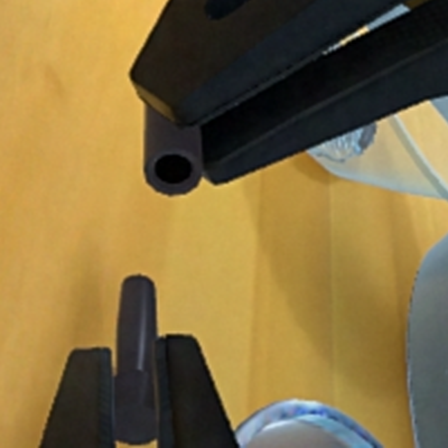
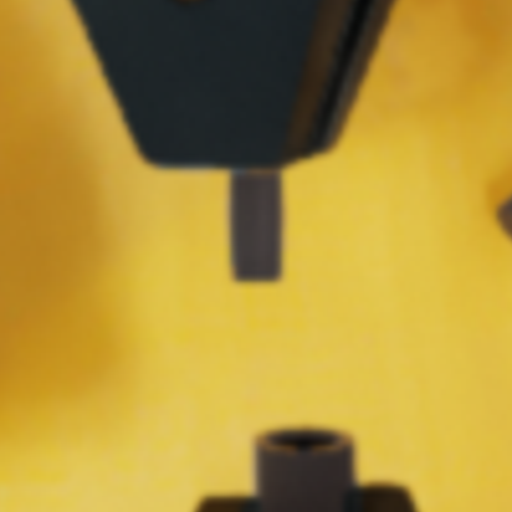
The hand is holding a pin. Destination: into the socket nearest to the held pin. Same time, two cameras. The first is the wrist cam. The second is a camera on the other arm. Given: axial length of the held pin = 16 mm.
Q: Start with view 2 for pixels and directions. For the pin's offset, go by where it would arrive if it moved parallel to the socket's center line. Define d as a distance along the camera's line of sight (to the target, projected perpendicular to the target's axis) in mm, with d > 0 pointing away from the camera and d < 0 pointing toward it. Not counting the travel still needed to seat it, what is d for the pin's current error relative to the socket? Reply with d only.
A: 7.2
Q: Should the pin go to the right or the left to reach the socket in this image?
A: The right
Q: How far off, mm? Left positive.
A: 3.8 mm
